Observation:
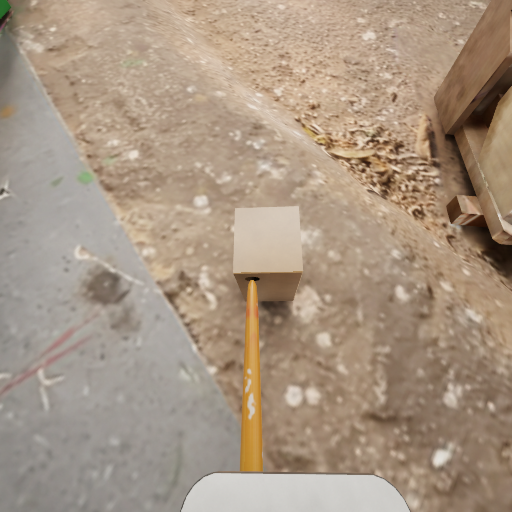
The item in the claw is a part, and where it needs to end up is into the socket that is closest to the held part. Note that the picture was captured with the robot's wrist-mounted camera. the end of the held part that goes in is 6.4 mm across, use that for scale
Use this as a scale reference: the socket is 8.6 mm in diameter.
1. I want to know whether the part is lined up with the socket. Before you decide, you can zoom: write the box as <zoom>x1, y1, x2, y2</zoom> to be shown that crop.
<zoom>200, 250, 300, 350</zoom>
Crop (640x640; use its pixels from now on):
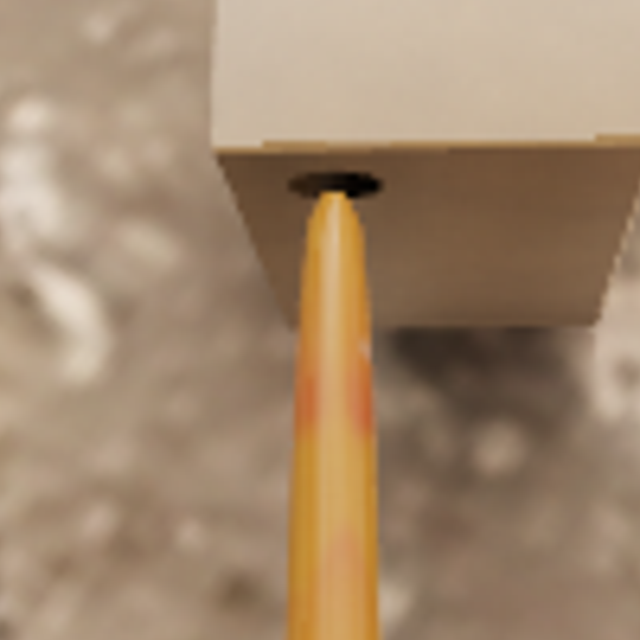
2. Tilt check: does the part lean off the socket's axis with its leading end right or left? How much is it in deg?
0°
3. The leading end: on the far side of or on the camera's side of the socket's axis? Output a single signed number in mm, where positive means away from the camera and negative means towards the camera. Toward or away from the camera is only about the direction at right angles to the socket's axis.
-7.9
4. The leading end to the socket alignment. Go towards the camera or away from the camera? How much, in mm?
Away, 7.9 mm
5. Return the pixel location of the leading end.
(334, 194)
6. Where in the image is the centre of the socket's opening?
(335, 185)
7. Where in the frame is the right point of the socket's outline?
(383, 185)
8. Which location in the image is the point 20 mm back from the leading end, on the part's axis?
(333, 432)
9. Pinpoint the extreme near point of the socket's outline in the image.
(335, 171)
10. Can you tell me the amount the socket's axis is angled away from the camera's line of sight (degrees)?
73°
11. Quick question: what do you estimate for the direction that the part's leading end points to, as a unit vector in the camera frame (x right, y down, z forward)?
[0.00, -0.93, 0.37]
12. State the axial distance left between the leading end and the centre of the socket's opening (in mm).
3.2 mm
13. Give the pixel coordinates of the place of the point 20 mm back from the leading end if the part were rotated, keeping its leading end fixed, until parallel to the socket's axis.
(334, 432)
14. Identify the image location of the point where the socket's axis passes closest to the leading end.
(335, 220)
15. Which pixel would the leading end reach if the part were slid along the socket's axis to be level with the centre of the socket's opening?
(334, 159)
